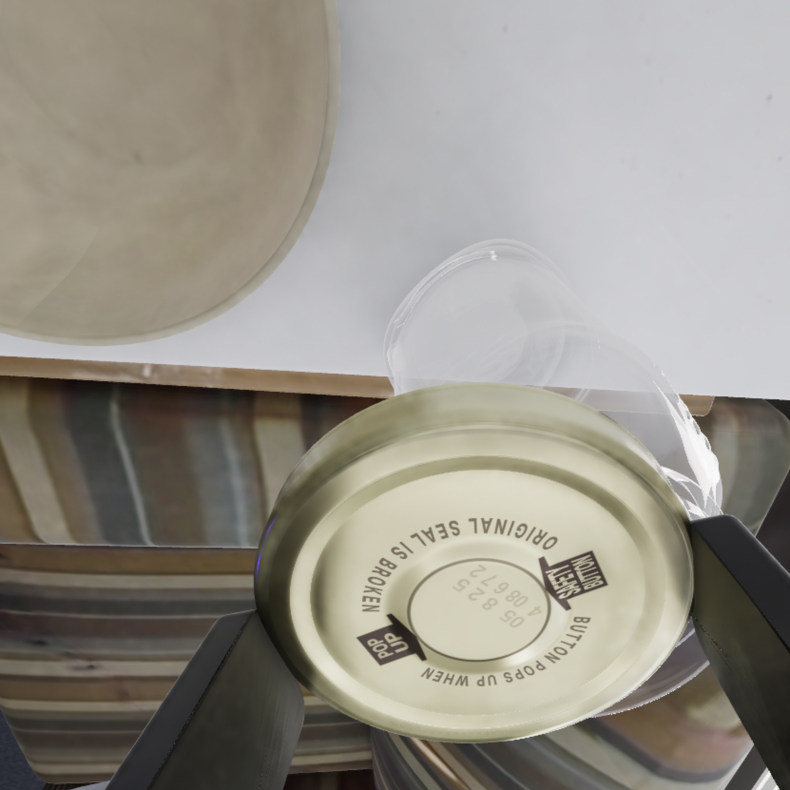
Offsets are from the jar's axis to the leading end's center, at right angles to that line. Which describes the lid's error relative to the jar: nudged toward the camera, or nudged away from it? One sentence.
It's nudged toward the camera.

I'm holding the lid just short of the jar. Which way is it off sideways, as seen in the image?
Left.

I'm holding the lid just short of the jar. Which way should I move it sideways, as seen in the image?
Right.

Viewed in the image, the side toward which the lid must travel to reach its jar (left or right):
Right

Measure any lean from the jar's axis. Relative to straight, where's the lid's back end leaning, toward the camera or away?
It's leaning toward the camera.

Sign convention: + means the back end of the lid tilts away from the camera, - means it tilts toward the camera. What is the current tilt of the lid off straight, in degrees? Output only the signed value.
-2

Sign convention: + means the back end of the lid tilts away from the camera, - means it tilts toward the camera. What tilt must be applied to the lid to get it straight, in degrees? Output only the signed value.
+2

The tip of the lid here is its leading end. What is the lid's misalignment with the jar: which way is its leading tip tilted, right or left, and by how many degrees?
Right, 5 degrees
